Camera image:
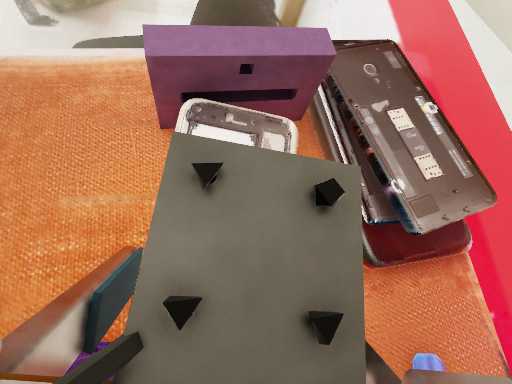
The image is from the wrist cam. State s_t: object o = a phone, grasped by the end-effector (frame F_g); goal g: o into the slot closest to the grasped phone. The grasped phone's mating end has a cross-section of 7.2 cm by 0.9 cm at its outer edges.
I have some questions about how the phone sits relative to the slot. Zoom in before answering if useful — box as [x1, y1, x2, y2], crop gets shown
[160, 20, 360, 220]
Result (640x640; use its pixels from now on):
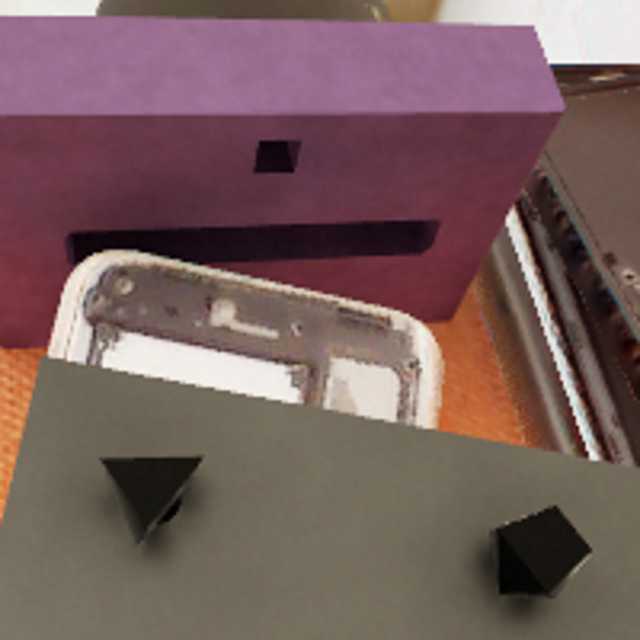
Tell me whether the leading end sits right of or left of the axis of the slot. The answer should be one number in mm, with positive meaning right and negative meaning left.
-0.9
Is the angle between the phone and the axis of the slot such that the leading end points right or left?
Right
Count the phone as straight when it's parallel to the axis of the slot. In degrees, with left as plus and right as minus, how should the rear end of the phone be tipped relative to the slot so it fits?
-19°
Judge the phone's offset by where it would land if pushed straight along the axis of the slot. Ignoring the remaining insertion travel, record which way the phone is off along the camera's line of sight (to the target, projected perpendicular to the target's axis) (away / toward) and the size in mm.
Away, 1.9 mm
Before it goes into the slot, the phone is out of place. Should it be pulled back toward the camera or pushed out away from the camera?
Pulled back
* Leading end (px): [265, 290]
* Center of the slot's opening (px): [259, 244]
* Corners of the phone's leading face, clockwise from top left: [106, 239], [422, 311], [409, 335], [107, 268]
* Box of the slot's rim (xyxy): [64, 219, 444, 270]
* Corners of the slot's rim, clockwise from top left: [64, 232], [444, 219], [428, 254], [67, 270]
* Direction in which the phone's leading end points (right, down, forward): [0.13, -0.94, 0.32]
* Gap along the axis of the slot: 9.2 mm
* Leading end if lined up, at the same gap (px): [268, 283]
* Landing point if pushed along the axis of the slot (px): [256, 251]
